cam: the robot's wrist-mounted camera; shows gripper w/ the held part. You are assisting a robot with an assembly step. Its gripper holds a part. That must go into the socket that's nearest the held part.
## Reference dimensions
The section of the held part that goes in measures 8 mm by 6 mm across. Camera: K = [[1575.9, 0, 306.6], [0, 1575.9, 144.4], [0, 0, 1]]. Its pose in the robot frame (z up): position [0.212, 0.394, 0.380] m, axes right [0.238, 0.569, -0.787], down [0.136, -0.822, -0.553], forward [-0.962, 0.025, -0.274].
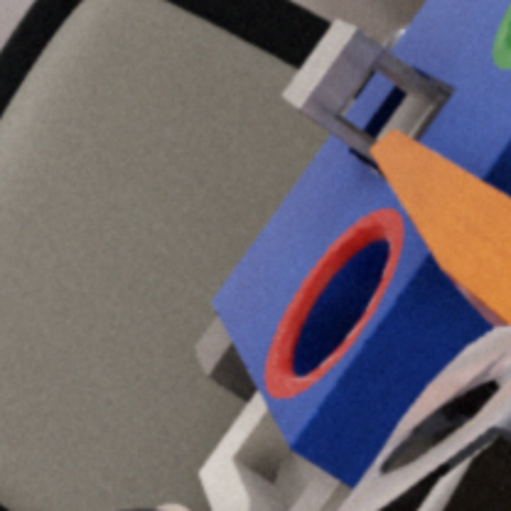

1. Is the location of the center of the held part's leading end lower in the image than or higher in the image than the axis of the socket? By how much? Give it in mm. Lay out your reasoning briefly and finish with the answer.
Leading end at (397, 159), socket at (385, 110)
Gap along the axis ≈ 26.5 mm
Pushed straight in, it lands at (354, 126)
Its miss has a component of 15.1 px toward the bottom of the picture
Scale that way ≈ 6.15 px/mm
Offset = 15.1 / 6.15 = 2.5 mm
Answer: lower, 2.5 mm

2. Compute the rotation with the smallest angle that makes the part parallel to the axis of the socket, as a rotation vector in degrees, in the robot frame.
[0, 0, -1]

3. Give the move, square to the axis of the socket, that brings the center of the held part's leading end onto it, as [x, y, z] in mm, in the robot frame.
[0.3, 5.0, -2.7]

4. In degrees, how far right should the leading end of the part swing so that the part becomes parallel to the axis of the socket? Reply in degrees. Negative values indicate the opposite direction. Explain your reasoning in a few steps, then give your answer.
Leading end at (397, 159)
30 mm back along its center line: (460, 201)
If it were straight, that would be at (460, 205)
The difference has a component of 0.7 px right
At about 7.65 px/mm, that's 0.7 / 7.65 = 0.1 mm
Its back end leans asin(0.1 / 30) = 0° that way
Answer: 0

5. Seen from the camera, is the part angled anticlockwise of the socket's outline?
No

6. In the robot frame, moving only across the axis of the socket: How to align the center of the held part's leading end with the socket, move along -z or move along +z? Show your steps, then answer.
Move right ≈ 5.1 mm, along [0.03, 0.59, -0.80]
Move toward the bottom of the picture ≈ -2.4 mm, along [-0.05, -0.80, -0.59]
z: 5.1 × -0.8 + -2.4 × -0.59 = -2.7 mm
Answer: -z

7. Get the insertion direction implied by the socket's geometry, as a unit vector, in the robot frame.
[-1.00, 0.06, 0.00]

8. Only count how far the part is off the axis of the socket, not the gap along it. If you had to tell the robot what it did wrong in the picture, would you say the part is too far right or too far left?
I'd say it's too far left.

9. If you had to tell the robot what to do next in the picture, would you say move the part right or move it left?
I'd say move it right.

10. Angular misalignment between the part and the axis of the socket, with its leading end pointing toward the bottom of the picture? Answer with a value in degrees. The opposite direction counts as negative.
+1

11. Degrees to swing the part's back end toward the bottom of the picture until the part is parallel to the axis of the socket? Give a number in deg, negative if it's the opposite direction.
+1
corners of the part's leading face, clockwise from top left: (366, 150), (393, 126), (428, 167), (401, 191)
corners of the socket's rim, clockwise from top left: (376, 65), (430, 105), (395, 155), (340, 115)
